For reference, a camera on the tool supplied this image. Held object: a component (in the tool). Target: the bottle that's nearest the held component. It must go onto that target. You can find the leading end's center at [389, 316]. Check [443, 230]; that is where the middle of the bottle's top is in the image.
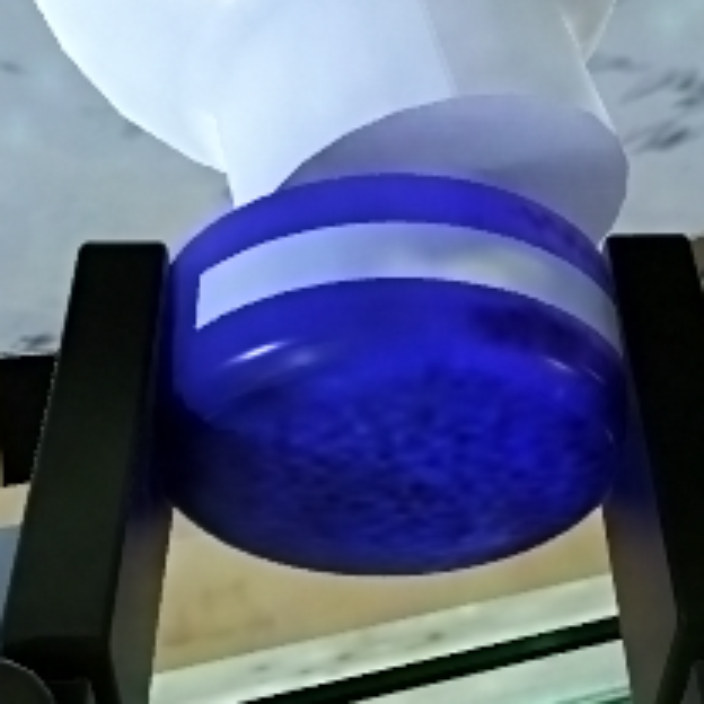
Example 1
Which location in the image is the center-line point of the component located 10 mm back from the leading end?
[390, 415]
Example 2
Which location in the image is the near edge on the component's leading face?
[341, 169]
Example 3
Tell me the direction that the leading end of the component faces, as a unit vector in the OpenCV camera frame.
[-0.04, -0.74, 0.67]
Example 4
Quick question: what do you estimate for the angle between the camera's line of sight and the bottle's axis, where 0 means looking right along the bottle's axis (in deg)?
55
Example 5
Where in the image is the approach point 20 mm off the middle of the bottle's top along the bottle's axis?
[505, 415]
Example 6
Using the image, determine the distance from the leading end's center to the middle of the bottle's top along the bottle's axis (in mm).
8.2
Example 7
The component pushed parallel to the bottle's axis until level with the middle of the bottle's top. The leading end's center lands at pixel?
[367, 243]
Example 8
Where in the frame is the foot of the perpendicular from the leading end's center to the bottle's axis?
[466, 301]
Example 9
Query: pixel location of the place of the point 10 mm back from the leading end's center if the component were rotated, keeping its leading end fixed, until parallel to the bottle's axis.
[417, 414]
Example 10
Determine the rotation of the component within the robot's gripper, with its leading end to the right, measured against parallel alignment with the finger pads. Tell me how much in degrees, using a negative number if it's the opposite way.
0
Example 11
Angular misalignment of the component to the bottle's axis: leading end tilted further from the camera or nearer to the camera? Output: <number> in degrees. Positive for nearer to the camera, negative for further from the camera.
-4
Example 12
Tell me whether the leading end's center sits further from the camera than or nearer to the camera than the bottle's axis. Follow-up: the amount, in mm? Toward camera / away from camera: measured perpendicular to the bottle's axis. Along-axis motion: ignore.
1.5 mm nearer
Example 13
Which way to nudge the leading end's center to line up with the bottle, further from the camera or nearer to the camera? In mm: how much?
1.5 mm further
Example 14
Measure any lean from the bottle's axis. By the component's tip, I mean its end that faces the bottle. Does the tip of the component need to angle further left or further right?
Further left
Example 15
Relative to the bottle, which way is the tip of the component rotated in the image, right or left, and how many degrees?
Right, 12 degrees
